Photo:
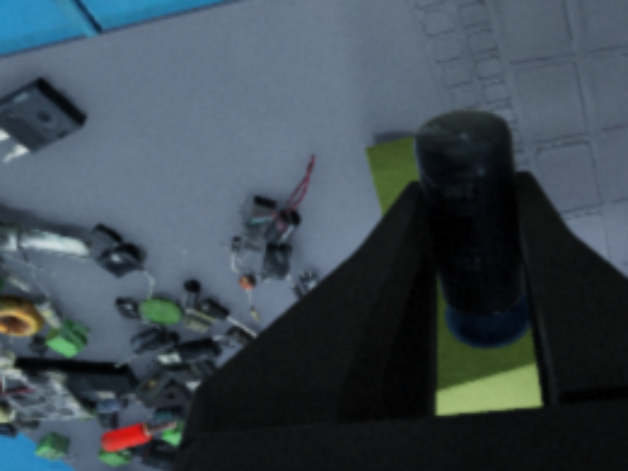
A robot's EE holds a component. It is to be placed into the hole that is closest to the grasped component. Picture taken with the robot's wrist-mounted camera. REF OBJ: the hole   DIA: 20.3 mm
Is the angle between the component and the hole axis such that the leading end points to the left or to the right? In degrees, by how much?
0°

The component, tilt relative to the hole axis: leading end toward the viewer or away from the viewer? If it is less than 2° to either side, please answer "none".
Toward

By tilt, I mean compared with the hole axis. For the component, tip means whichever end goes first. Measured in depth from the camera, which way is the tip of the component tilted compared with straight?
Toward the camera

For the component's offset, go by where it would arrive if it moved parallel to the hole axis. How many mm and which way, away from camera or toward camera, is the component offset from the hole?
10.7 mm toward the camera.

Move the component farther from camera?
Yes

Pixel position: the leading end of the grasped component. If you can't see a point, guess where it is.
(485, 292)

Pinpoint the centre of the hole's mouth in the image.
(490, 311)

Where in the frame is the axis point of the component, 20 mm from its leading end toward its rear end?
(473, 218)

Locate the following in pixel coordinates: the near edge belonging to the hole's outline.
(495, 344)

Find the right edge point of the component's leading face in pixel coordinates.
(526, 286)

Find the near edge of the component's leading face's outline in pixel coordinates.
(489, 320)

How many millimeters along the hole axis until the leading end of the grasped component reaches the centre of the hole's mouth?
20.3 mm

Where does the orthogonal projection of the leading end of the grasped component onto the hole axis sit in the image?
(482, 257)
